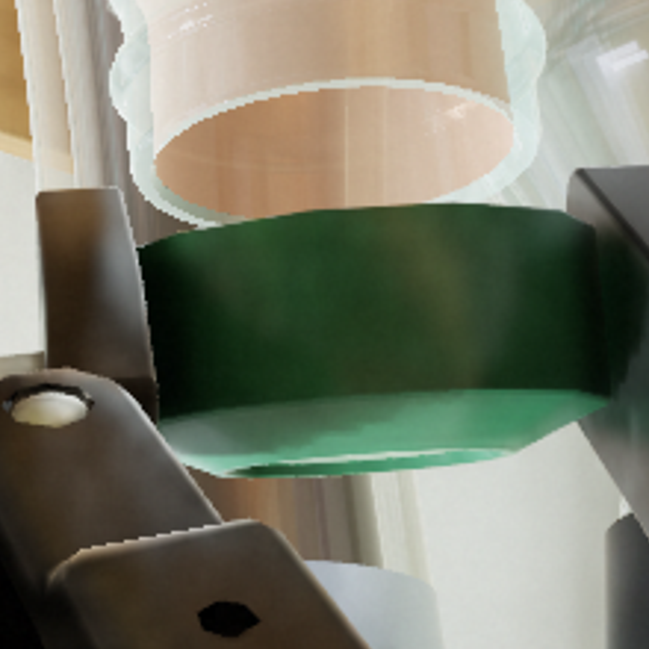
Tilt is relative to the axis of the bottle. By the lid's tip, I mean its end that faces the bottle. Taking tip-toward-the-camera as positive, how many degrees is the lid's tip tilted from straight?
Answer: 10 degrees
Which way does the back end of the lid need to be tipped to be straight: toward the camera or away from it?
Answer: The back end needs to be tipped toward the camera.
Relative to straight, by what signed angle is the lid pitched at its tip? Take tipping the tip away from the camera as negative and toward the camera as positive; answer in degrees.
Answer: +10°
